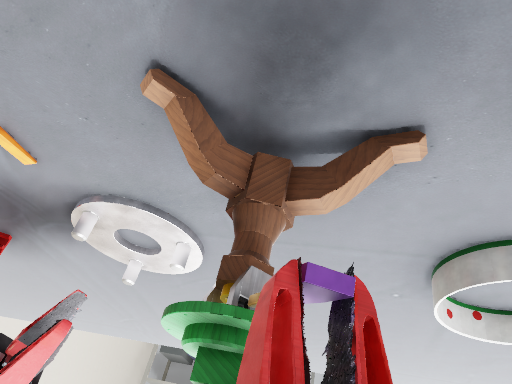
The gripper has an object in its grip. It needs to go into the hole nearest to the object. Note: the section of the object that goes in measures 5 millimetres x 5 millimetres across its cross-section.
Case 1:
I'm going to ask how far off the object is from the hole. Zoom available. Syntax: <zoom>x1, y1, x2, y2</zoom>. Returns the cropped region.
<zoom>220, 250, 320, 350</zoom>
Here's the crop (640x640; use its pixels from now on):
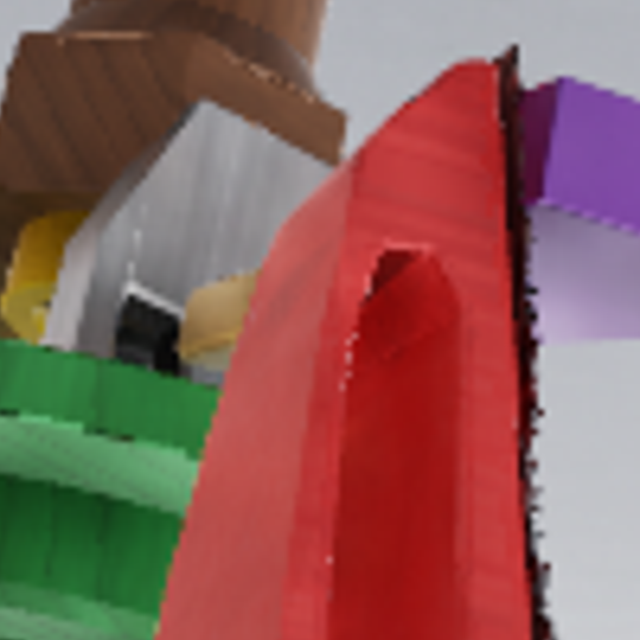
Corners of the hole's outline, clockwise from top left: (130, 290), (193, 321), (176, 398), (112, 367)
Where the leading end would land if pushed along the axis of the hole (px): (157, 344)
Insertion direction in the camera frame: [-0.60, 0.38, 0.71]
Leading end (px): (201, 332)
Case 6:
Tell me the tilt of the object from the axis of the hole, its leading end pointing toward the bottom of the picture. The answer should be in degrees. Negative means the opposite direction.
-0.3
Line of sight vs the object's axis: 18.5°
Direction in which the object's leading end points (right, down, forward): [-0.32, 0.34, 0.88]
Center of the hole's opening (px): (153, 344)
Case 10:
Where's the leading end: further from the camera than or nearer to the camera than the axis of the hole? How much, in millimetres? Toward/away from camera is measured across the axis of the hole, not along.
Further, 0.4 mm
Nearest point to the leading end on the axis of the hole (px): (196, 331)
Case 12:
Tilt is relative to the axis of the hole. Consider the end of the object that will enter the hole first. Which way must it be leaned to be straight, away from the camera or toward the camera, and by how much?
Toward the camera, 19.2°
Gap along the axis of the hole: 5.4 mm
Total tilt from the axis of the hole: 19.2°
